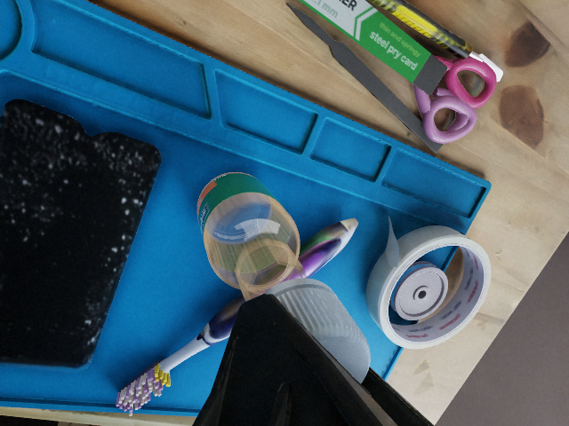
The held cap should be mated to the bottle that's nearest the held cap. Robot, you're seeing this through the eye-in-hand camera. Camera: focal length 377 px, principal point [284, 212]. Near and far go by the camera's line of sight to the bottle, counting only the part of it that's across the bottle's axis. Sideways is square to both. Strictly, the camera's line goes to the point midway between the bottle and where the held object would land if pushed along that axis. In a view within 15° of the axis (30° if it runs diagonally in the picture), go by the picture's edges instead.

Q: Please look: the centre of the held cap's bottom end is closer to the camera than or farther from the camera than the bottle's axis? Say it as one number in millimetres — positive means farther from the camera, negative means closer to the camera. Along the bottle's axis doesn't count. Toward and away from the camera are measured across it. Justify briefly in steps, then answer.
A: Leading end at [292, 319], bottle at [278, 292]
Gap along the axis ≈ 22.4 mm
Pushed straight on, it lands at [273, 283]
Its miss has a component of 9.7 px closer to the camera
Scale that way ≈ 2.18 px/mm
Offset = 9.7 / 2.18 = 4.4 mm
So: -4.4
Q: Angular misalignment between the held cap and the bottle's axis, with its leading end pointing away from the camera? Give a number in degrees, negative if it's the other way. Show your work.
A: Leading end at [292, 319]
10 mm back along its center line: [303, 341]
If it were straight, that would be at [303, 340]
The difference has a component of 1.7 px farther from the camera
At about 2.52 px/mm, that's 1.7 / 2.52 = 0.7 mm
Its rear end leans asin(0.7 / 10) = 4° that way, so its leading end points closer to the camera
So: -4
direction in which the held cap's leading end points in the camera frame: [-0.31, -0.41, 0.86]
